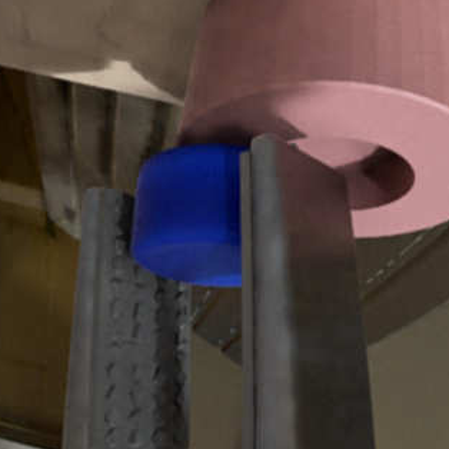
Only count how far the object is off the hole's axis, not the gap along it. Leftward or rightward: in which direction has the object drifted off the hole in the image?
Leftward
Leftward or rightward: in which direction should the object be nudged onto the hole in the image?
Rightward
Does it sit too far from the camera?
No.
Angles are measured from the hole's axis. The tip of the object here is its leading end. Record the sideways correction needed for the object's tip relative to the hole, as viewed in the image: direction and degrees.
Right, 5.6°
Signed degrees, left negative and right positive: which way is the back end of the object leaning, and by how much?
+5.6°
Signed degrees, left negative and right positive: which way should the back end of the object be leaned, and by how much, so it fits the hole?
-5.6°
